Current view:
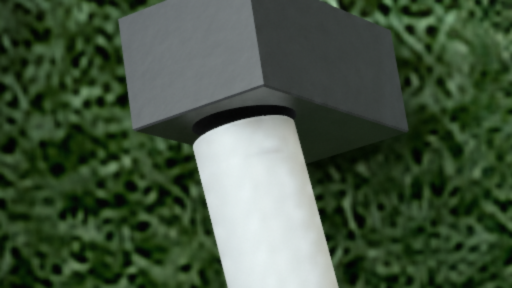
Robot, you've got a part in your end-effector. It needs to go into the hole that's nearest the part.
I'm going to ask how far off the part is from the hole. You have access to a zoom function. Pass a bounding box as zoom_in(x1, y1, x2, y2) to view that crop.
zoom_in(140, 78, 350, 288)
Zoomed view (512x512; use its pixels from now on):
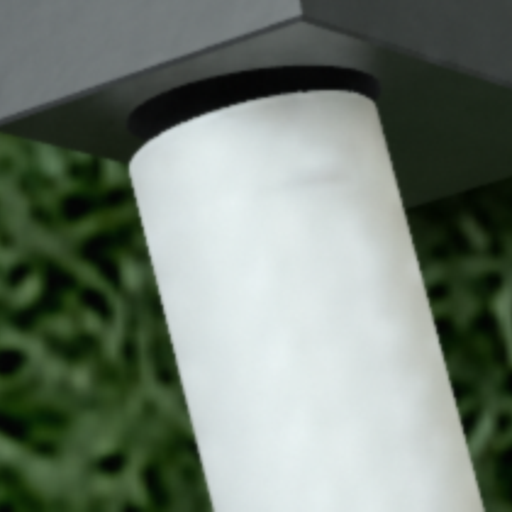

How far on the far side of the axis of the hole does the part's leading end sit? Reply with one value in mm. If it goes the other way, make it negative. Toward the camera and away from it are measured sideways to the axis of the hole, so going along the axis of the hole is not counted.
-2.6

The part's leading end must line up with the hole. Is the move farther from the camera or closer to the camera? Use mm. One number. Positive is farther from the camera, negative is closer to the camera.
2.6

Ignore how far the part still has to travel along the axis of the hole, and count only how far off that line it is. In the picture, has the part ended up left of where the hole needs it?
Yes

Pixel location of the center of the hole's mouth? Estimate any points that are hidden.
(253, 107)

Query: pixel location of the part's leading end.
(252, 136)

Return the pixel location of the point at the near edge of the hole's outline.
(248, 69)

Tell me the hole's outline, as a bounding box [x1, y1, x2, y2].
[126, 65, 381, 146]

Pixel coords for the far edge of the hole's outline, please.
(258, 141)

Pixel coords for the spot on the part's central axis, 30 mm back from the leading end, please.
(315, 381)

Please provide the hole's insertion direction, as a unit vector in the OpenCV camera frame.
[-0.15, -0.95, 0.27]

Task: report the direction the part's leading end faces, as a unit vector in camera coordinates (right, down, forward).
[-0.24, -0.93, 0.26]

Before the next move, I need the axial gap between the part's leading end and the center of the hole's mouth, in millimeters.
4.2 mm

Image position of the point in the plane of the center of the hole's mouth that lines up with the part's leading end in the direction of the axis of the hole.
(246, 101)

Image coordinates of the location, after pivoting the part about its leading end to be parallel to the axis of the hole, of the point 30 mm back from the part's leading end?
(289, 386)
